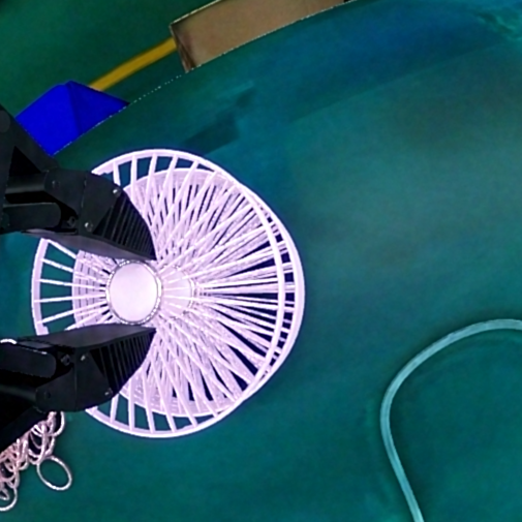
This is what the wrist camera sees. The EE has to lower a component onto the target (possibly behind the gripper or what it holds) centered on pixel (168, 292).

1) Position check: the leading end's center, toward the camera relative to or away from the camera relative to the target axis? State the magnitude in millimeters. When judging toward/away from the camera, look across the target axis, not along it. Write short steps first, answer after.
Leading end at [144, 292], target at [168, 292]
Gap along the axis ≈ 22.9 mm
Pushed straight on, it lands at [163, 293]
Its miss has a component of 4.8 px away from the camera
Scale that way ≈ 1.64 px/mm
Offset = 4.8 / 1.64 = 2.9 mm
=> Away, 2.9 mm
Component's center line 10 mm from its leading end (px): [134, 292]
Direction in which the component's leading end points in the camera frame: [0.12, 0.09, 0.99]
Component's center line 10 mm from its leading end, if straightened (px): [134, 292]
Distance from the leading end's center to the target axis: 3.0 mm
